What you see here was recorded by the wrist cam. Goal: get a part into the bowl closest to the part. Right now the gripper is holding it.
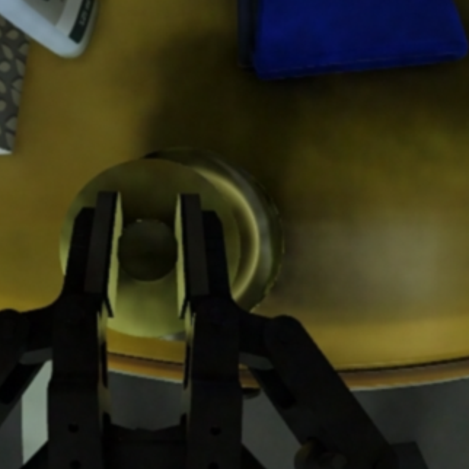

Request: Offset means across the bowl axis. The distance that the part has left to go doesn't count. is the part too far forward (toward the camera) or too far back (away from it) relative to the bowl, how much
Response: too far back, 3.7 mm
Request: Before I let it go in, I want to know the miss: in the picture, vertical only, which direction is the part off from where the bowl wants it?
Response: Down
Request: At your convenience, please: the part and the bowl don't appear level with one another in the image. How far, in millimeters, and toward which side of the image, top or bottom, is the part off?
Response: Toward the bottom, 1.1 mm
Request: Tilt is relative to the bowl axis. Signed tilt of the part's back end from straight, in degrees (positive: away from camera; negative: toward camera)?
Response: -22°
